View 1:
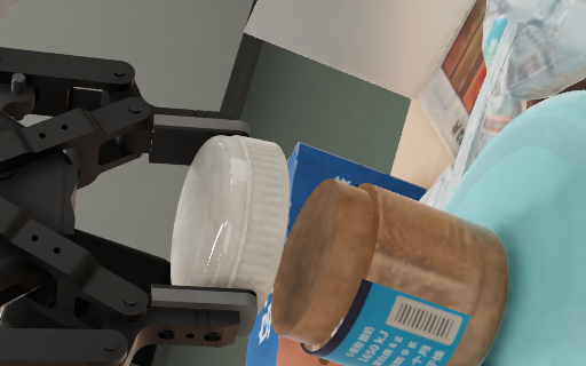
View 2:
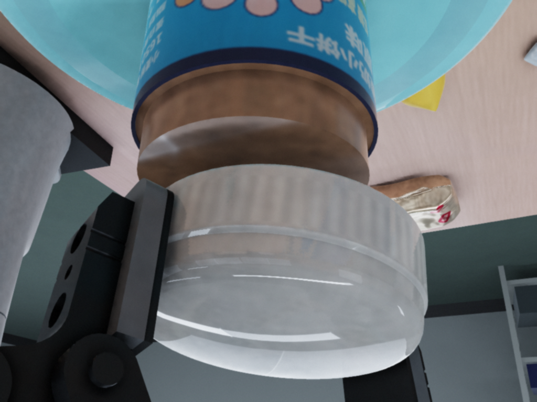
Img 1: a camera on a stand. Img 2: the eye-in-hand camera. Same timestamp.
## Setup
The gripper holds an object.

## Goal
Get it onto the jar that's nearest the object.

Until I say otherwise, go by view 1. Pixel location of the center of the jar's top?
(304, 256)
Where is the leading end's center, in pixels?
(256, 233)
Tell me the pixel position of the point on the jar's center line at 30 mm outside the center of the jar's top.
(230, 230)
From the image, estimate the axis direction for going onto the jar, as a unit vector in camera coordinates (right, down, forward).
[0.91, 0.33, 0.26]
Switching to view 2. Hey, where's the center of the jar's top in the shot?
(253, 183)
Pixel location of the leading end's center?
(282, 247)
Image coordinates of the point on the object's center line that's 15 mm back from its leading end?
(275, 302)
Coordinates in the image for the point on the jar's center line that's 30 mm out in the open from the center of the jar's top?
(250, 290)
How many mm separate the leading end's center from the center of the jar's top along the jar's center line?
19 mm
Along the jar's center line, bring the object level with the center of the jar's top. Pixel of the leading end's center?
(282, 183)
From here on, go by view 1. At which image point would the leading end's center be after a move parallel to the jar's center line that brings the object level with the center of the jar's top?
(301, 249)
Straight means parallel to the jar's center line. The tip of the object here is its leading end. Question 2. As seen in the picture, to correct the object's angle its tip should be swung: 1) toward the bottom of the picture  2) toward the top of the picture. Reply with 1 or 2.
1
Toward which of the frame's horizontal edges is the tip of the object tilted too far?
Toward the top edge
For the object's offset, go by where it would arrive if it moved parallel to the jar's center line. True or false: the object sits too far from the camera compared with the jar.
True
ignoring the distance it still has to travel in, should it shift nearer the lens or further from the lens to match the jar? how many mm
nearer the lens, 8 mm
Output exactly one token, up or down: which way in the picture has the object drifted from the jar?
up
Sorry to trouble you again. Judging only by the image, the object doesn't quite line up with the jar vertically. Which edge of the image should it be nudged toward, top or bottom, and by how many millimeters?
Bottom, 2 mm
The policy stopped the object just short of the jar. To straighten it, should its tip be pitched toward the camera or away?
Its tip should be pitched toward the camera.
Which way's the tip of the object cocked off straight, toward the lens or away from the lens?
Away
